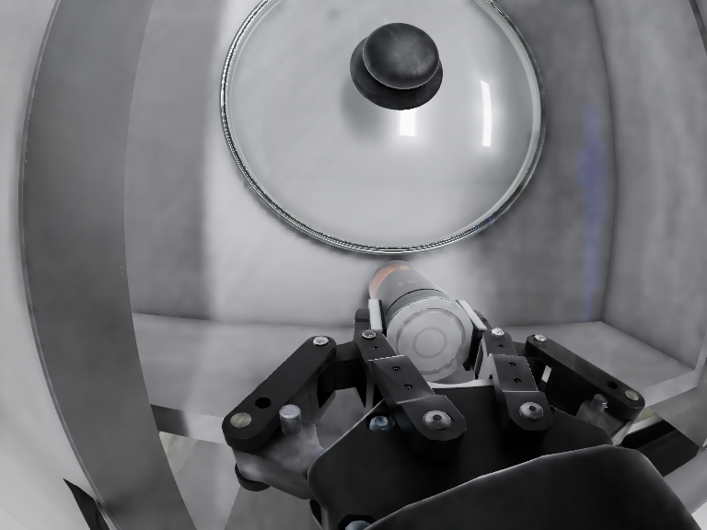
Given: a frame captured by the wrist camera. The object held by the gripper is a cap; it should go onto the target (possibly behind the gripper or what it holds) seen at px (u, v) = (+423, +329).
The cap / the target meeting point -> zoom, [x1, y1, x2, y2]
[340, 250, 500, 410]
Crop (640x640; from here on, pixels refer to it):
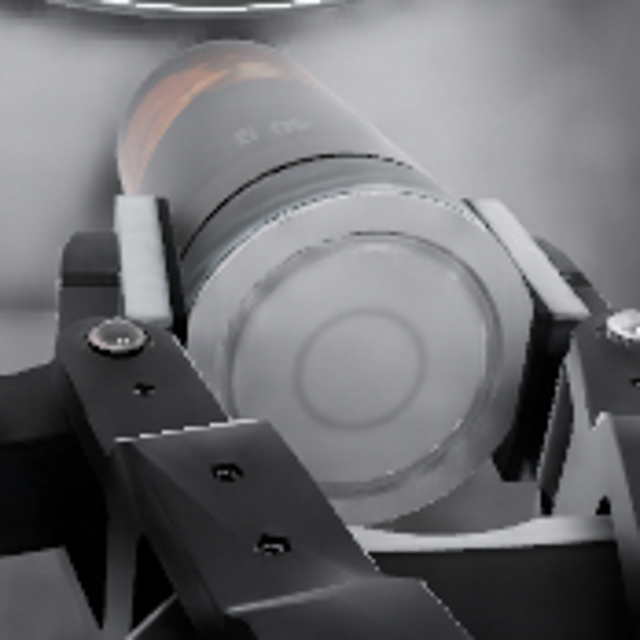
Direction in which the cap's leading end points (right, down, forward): [-0.01, -0.22, 0.98]
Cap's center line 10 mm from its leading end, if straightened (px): (356, 355)
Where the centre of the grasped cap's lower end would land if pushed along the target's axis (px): (332, 316)
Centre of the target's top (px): (334, 318)
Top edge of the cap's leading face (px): (348, 156)
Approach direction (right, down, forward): [-0.02, -0.17, 0.99]
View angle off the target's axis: 25°
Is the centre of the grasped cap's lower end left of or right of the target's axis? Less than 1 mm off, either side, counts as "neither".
neither
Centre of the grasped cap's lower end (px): (336, 323)
